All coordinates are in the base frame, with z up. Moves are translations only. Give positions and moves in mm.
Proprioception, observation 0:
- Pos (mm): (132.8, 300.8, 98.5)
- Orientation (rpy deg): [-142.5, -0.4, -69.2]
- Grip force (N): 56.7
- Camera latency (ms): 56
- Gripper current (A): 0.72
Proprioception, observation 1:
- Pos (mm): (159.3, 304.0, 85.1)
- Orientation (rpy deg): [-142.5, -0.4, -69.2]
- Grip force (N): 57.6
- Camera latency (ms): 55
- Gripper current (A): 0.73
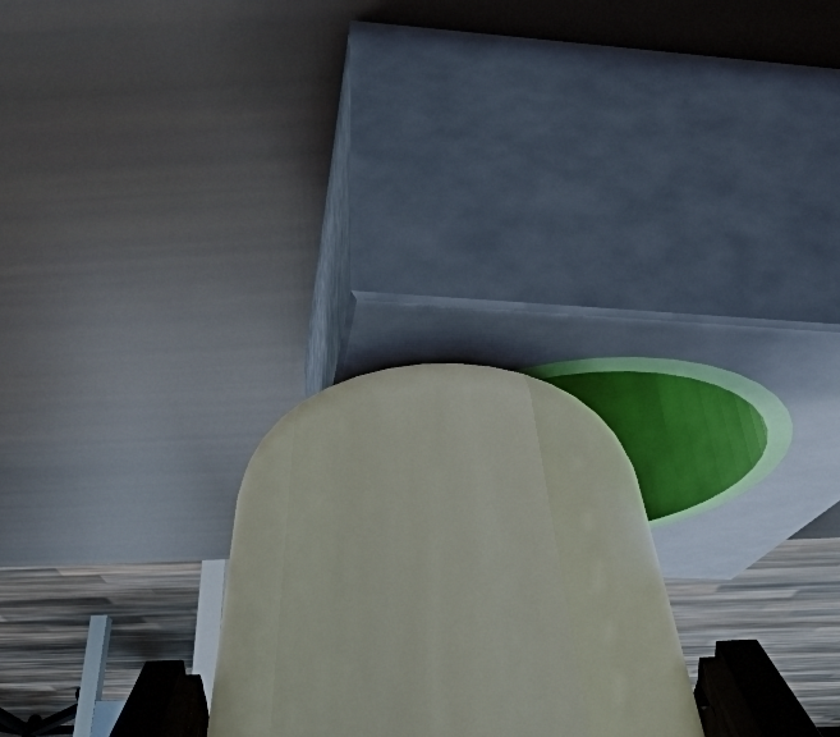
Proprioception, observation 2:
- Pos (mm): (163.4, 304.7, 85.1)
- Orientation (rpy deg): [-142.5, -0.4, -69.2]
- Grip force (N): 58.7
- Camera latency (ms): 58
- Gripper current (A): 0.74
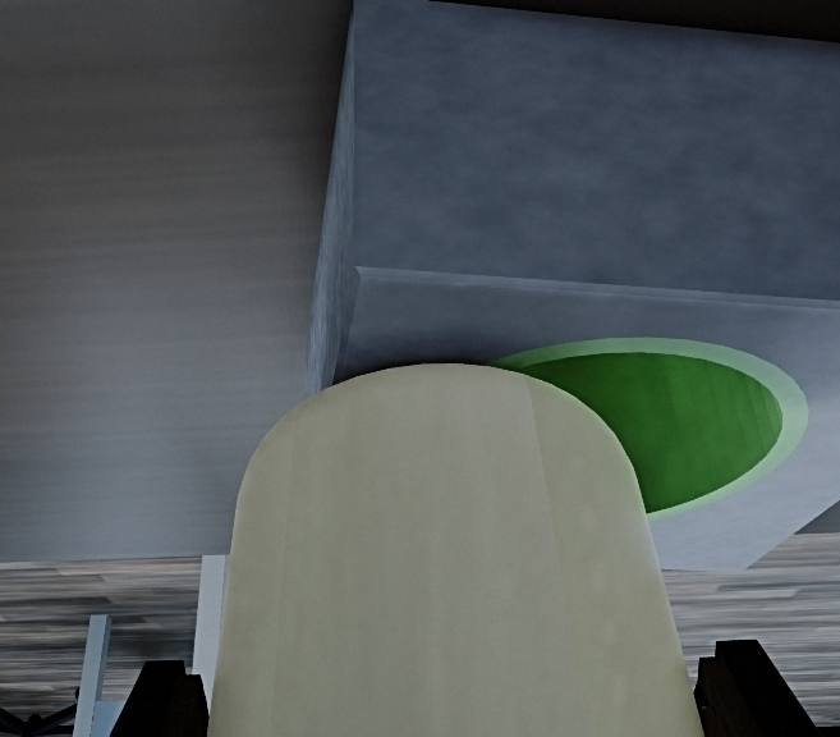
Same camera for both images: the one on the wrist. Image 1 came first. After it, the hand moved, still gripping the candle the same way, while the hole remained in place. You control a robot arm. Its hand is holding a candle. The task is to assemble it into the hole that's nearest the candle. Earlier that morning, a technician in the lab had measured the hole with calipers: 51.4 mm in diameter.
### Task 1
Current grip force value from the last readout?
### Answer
58.7 N
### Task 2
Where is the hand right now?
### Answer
(163.4, 304.7, 85.1)
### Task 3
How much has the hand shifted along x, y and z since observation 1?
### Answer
(4.1, 0.7, 0.0)
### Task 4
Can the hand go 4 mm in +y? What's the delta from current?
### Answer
(0.0, 4.0, 0.0)
